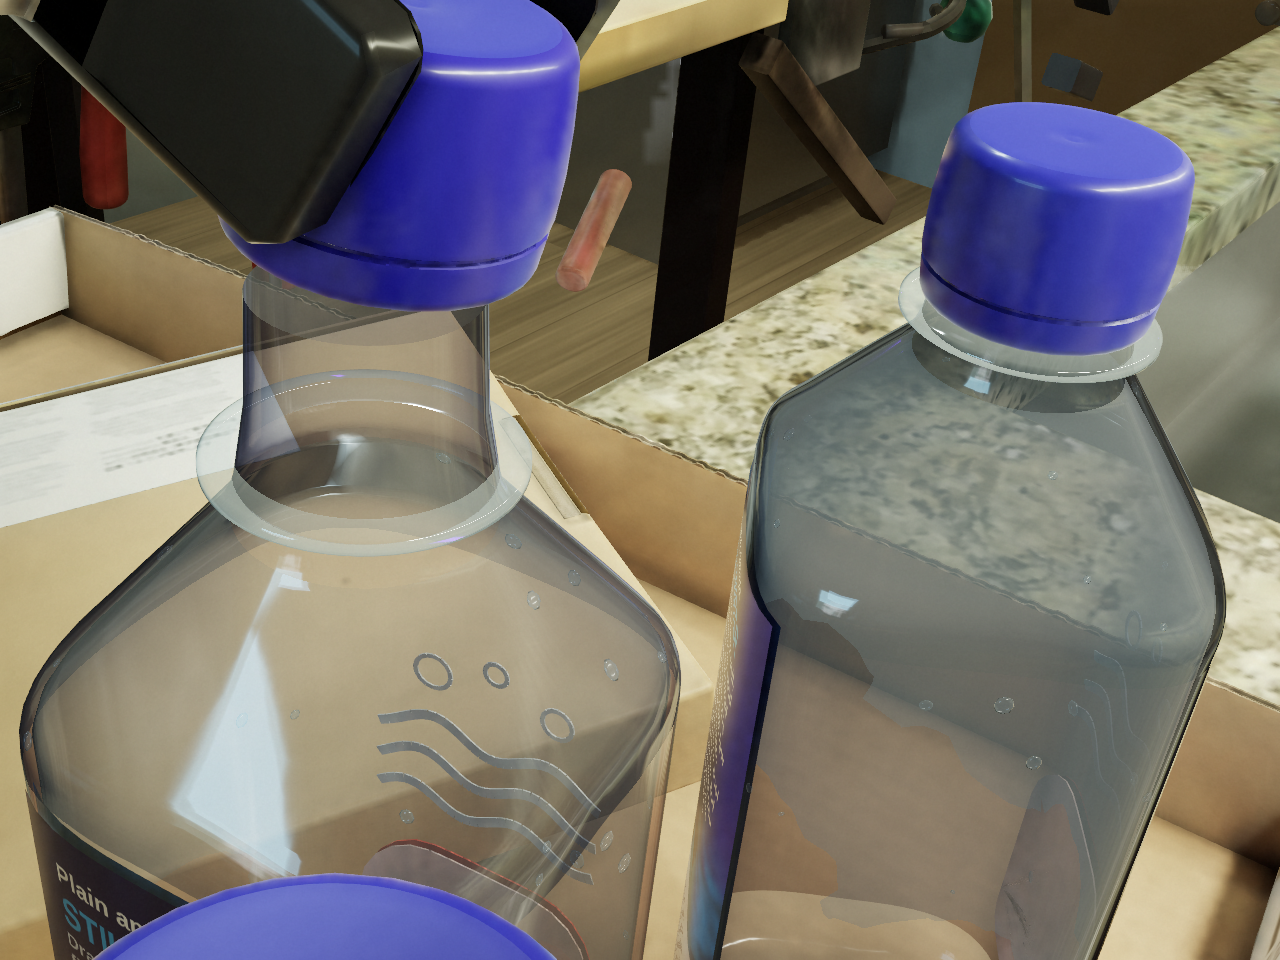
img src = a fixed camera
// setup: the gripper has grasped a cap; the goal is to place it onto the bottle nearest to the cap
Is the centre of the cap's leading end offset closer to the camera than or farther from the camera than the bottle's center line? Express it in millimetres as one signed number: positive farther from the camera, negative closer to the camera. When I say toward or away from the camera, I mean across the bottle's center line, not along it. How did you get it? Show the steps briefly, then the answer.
Lower end at [380, 238], bottle at [366, 287]
Gap along the axis ≈ 5.6 mm
Pushed straight on, it lands at [380, 292]
Its miss has a component of 5.4 px closer to the camera
Scale that way ≈ 4.77 px/mm
Offset = 5.4 / 4.77 = 1.1 mm
=> -1.1
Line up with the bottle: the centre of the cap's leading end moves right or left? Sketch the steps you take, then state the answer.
Lower end at [380, 238], bottle at [366, 287]
Gap along the axis ≈ 5.6 mm
Pushed straight on, it lands at [380, 292]
Its miss has a component of 14.0 px right
Scale that way ≈ 10.84 px/mm
Offset = 14.0 / 10.84 = 1.3 mm
=> left
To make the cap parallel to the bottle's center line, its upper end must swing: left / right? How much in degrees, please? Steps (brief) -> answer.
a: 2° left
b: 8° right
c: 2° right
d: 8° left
Lower end at [380, 238]
20 mm back along its center line: [413, 23]
If it were straight, that would be at [380, 19]
The difference has a component of 32.6 px right
At about 12.02 px/mm, that's 32.6 / 12.02 = 2.7 mm
Its upper end leans asin(2.7 / 20) = 8° that way, so its lower end points left
=> d
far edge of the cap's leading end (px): [379, 175]
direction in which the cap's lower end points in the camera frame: [-0.23, 0.82, 0.52]
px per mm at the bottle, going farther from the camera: 4.7
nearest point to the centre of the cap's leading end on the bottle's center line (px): [366, 232]
